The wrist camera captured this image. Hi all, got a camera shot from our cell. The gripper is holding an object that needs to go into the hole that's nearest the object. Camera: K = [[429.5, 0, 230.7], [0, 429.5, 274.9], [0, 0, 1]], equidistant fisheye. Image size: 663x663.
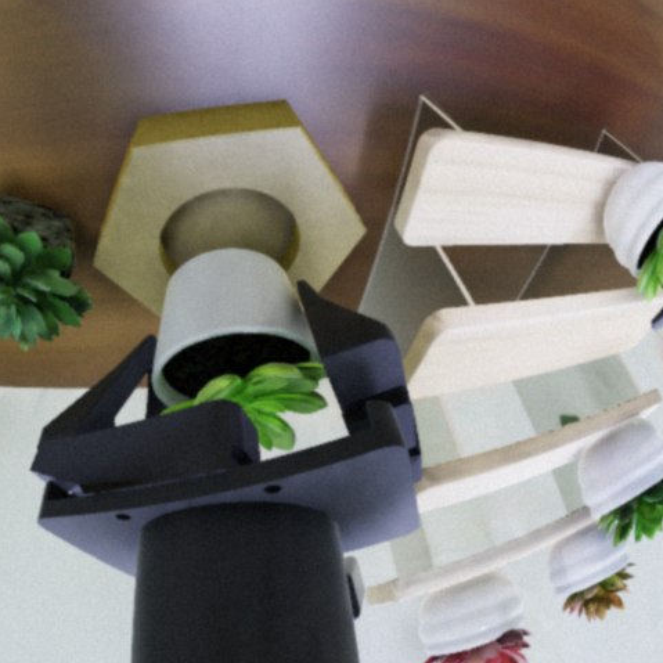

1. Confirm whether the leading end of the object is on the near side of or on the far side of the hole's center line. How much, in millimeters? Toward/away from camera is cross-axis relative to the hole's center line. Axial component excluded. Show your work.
Leading end at [228, 293], hole at [230, 248]
Gap along the axis ≈ 10.7 mm
Pushed straight in, it lands at [226, 277]
Its miss has a component of 29.0 px to the far side
Scale that way ≈ 1.52 px/mm
Offset = 29.0 / 1.52 = 19.1 mm
Final answer: Far side, 19.1 mm
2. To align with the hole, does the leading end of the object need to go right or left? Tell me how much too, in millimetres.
Right, 3.7 mm
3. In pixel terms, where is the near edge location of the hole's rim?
[223, 188]
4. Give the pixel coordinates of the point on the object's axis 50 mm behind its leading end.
[238, 381]
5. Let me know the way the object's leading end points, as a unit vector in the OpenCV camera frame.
[-0.09, -0.69, 0.72]
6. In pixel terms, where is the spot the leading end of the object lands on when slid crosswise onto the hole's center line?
[232, 263]
